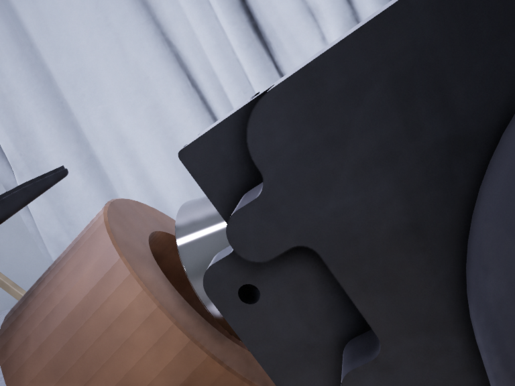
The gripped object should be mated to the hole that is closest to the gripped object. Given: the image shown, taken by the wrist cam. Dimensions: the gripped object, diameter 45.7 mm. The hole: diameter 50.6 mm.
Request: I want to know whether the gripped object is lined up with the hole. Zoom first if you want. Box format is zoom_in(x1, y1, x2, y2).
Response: zoom_in(60, 120, 320, 380)
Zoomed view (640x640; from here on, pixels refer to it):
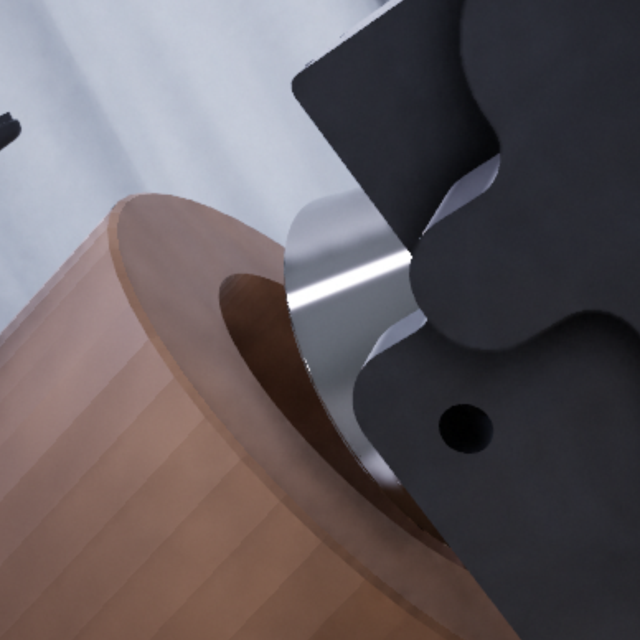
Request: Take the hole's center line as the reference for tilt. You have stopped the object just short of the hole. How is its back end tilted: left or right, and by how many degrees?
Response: Right, 14°
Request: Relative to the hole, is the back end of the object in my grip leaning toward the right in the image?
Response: Yes
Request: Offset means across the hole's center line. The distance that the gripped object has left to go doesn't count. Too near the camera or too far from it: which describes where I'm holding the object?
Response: Too near the camera.
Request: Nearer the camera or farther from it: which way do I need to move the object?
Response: Farther from it.
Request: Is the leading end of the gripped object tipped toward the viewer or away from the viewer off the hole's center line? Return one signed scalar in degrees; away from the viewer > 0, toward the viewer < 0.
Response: 13
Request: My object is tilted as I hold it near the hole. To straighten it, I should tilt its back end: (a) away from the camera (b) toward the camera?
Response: a
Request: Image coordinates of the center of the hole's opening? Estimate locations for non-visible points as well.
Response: [382, 420]
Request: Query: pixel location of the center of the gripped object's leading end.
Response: [416, 372]
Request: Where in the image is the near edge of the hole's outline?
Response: [336, 471]
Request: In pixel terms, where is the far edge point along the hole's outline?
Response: [417, 383]
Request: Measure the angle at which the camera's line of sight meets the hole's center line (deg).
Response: 74°
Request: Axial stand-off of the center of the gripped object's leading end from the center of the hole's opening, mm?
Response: 8.6 mm
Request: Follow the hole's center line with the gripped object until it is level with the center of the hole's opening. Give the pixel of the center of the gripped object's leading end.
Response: [365, 425]
